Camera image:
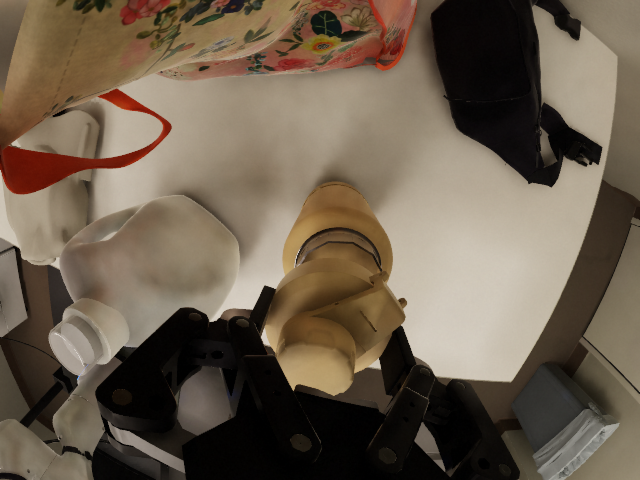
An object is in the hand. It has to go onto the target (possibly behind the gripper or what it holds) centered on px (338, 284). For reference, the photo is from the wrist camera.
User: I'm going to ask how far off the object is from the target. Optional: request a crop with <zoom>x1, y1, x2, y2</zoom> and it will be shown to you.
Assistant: <zoom>200, 220, 410, 430</zoom>
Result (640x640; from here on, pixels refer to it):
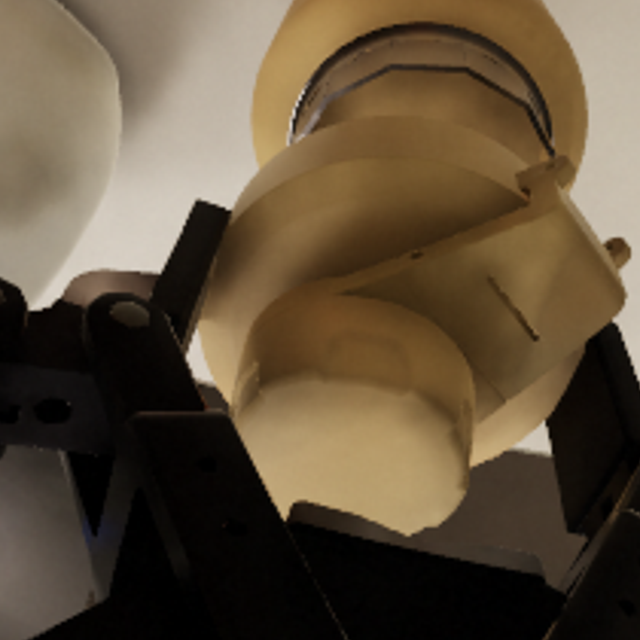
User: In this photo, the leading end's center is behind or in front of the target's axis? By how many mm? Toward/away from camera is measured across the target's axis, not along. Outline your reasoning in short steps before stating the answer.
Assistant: Leading end at (395, 280), target at (423, 195)
Gap along the axis ≈ 32.4 mm
Pushed straight on, it lands at (397, 207)
Its miss has a component of 11.7 px away from the viewer
Scale that way ≈ 3.96 px/mm
Offset = 11.7 / 3.96 = 3.0 mm
=> behind, 3.0 mm
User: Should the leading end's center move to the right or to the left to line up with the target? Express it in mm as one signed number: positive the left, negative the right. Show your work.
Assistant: Leading end at (395, 280), target at (423, 195)
Gap along the axis ≈ 32.4 mm
Pushed straight on, it lands at (397, 207)
Its miss has a component of 26.0 px to the left
Scale that way ≈ 4.43 px/mm
Offset = 26.0 / 4.43 = 5.9 mm
=> -5.9
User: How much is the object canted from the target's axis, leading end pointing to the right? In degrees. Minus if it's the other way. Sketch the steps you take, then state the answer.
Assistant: Leading end at (395, 280)
30 mm back along its center line: (389, 370)
If it were straight, that would be at (393, 372)
The difference has a component of 4.3 px to the left
At about 6.05 px/mm, that's 4.3 / 6.05 = 0.7 mm
Its back end leans asin(0.7 / 30) = 1° that way, so its leading end points to the right
=> 1
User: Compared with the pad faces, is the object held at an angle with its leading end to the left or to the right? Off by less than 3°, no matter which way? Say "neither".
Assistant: neither
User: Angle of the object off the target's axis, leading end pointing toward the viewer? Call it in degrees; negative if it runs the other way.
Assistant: -1
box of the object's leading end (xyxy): [221, 114, 573, 418]
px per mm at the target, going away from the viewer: 4.0
